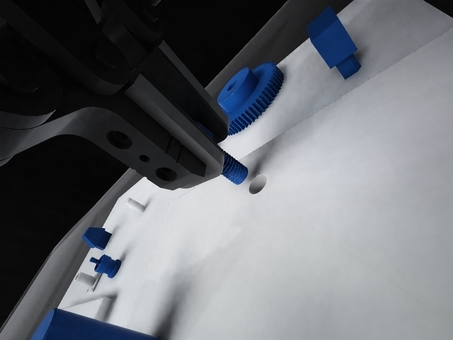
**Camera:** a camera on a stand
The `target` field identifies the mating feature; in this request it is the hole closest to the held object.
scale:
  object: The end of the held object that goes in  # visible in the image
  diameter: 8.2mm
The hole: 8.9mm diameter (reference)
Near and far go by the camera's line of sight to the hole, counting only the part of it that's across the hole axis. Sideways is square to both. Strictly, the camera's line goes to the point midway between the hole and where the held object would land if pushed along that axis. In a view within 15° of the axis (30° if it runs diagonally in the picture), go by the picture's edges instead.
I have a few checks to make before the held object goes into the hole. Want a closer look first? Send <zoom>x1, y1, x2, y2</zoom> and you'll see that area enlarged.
<zoom>200, 130, 300, 230</zoom>
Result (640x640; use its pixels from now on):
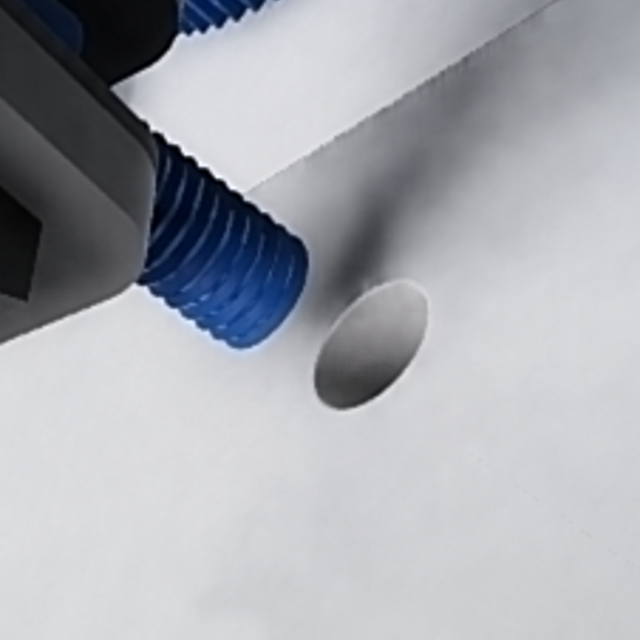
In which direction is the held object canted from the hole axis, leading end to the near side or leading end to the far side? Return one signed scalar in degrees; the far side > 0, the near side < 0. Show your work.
If it were straight, the held object would be seen about 61° from end-on
It's seen about 61° from end-on
Its rear end leans 61 - 61 = 0°
Answer: 0
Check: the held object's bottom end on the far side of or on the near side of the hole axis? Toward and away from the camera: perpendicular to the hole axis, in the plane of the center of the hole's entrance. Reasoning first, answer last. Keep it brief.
Leading end at [264, 293], hole at [368, 343]
Gap along the axis ≈ 5.3 mm
Pushed straight in, it lands at [320, 337]
Its miss has a component of 41.1 px to the far side
Scale that way ≈ 8.71 px/mm
Offset = 41.1 / 8.71 = 4.7 mm
Answer: far side
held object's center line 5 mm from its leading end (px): [206, 251]
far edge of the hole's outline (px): [337, 319]
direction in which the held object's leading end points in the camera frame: [0.73, 0.53, 0.43]
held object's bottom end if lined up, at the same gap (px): [310, 297]
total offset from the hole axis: 5.0 mm
